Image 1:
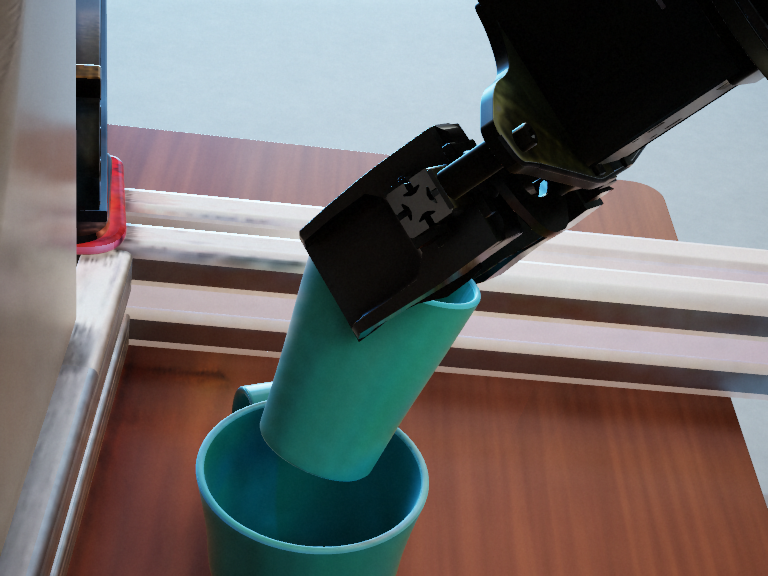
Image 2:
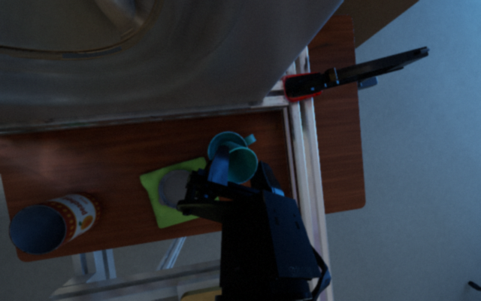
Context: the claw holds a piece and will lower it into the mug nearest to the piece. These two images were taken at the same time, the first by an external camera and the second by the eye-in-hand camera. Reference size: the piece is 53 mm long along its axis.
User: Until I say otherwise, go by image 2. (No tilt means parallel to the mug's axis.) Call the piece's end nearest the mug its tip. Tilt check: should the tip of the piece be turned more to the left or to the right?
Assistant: right
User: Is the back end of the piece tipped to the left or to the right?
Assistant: right
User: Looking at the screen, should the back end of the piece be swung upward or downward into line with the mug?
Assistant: upward
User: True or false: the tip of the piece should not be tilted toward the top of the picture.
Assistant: True
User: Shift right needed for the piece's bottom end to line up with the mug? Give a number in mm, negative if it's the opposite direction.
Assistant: 0.3
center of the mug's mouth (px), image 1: (313, 467)
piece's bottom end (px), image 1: (315, 447)
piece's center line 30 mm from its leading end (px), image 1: (362, 344)
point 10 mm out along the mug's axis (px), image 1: (317, 437)
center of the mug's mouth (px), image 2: (228, 151)
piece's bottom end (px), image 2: (227, 151)
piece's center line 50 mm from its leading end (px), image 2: (239, 165)
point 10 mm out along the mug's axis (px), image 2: (228, 152)
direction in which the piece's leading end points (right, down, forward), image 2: [-0.32, -0.28, 0.90]
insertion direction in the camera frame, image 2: [-0.10, -0.03, 1.00]
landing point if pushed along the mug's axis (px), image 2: (227, 151)
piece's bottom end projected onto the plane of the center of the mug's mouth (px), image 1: (312, 468)
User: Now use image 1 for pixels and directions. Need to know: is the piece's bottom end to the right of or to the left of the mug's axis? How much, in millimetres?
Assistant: left, 0.3 mm
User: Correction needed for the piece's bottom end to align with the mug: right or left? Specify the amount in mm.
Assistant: right, 0.3 mm
